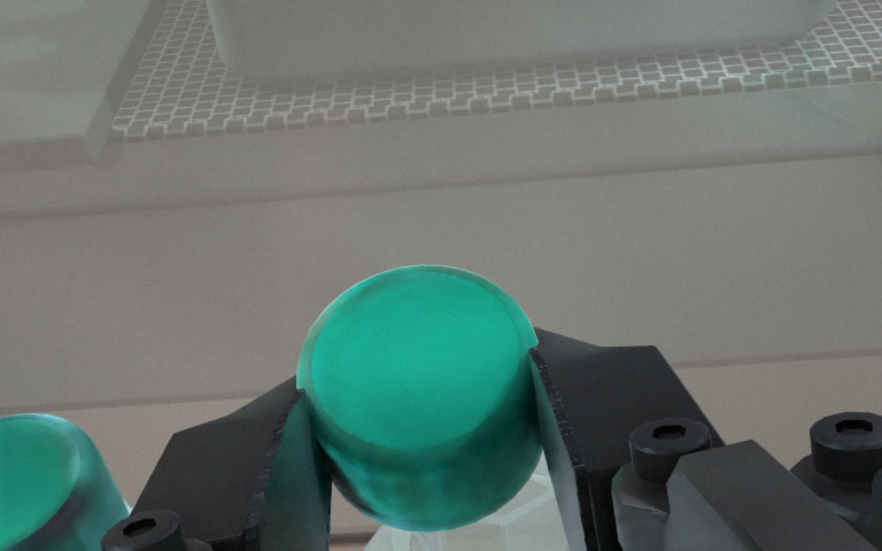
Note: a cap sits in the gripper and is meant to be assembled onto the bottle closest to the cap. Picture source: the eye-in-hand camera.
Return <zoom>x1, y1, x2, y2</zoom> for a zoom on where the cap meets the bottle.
<zoom>220, 131, 640, 551</zoom>
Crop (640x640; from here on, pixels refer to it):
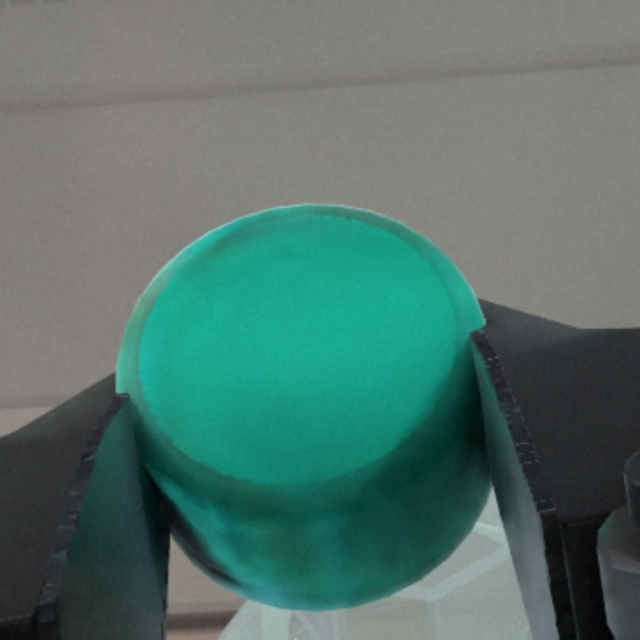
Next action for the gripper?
Swing the cap's tail end 3° right and 12° to the far side, pivoting on its leading end. Shift the cap 7.0 mm right and 2.6 mm to the far side. Then push it straight on.
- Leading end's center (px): x=324, y=449
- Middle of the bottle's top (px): x=406, y=491
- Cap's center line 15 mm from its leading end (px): x=300, y=359
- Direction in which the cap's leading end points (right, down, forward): [0.12, 0.61, 0.78]
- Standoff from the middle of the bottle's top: 10.0 mm
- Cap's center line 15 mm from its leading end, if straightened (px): x=307, y=328
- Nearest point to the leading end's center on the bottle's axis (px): x=399, y=419
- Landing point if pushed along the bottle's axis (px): x=335, y=521
